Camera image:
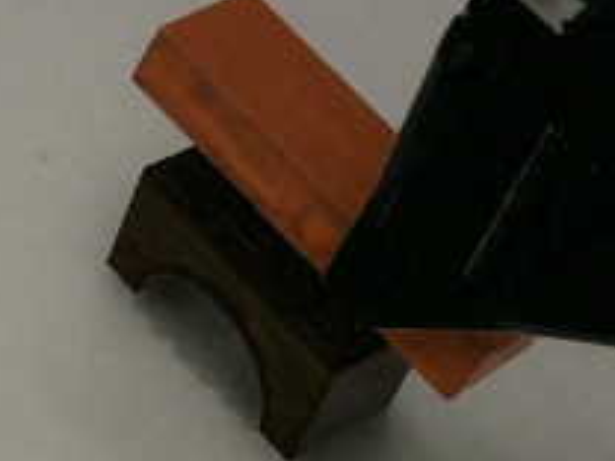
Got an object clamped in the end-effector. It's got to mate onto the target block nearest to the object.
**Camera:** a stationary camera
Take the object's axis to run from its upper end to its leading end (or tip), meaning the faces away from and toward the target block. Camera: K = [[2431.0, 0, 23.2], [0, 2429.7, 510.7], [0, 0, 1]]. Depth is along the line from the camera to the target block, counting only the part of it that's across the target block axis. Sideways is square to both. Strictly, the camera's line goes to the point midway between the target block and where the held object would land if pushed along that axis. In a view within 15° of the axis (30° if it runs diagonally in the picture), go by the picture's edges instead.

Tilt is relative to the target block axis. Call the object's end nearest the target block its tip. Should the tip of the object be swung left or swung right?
It should be swung right.

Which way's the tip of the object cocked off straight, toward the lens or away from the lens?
Toward

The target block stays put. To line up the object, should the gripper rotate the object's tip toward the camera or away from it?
Rotate the tip 5° away from the camera.

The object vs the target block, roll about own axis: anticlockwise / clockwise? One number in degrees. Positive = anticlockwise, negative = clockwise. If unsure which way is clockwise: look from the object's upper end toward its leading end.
6

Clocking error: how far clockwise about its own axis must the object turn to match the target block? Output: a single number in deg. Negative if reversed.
6

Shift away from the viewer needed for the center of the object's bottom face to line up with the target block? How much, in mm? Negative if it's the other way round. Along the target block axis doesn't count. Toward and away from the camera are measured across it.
1.2

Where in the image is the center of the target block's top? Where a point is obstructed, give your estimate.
x=290, y=242

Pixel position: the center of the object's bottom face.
x=327, y=213

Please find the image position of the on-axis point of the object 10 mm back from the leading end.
x=352, y=178

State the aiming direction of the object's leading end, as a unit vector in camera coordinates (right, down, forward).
[-0.37, 0.57, 0.73]

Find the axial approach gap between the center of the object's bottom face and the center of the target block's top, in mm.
12.1

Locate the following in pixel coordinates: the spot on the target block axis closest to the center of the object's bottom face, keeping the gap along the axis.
x=310, y=200

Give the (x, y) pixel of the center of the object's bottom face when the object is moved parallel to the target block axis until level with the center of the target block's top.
x=307, y=255
